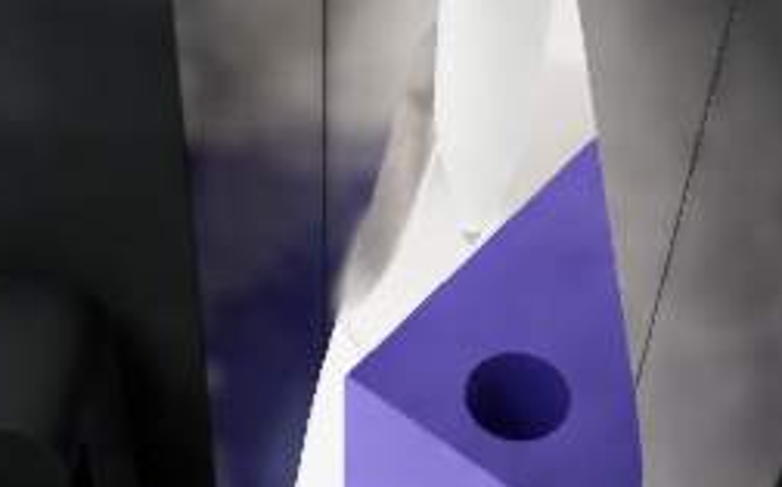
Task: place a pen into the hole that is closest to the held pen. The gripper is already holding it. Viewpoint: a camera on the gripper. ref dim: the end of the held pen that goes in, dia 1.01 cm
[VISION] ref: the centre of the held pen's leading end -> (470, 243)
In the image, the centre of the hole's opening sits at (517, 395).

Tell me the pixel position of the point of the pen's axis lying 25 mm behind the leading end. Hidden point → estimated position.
(487, 75)

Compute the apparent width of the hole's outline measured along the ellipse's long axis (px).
107 px

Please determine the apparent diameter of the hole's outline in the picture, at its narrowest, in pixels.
87 px

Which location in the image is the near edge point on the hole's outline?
(512, 441)

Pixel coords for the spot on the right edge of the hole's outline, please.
(571, 402)

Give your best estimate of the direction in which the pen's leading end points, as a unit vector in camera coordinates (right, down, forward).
[-0.06, 0.69, 0.72]

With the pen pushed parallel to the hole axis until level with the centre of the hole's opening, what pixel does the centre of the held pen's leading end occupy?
(462, 322)

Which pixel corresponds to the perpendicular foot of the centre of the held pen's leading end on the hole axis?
(529, 318)

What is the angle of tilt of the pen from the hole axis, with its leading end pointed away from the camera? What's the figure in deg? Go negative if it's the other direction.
0

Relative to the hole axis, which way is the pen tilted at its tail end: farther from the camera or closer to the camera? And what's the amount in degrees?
0°

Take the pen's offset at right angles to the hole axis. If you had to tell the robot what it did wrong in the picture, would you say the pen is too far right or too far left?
I'd say it's too far left.

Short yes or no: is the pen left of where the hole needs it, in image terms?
Yes

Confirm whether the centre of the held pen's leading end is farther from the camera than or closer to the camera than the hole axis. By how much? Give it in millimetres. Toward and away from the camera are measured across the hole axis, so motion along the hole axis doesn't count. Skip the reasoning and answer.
Farther, 9.3 mm
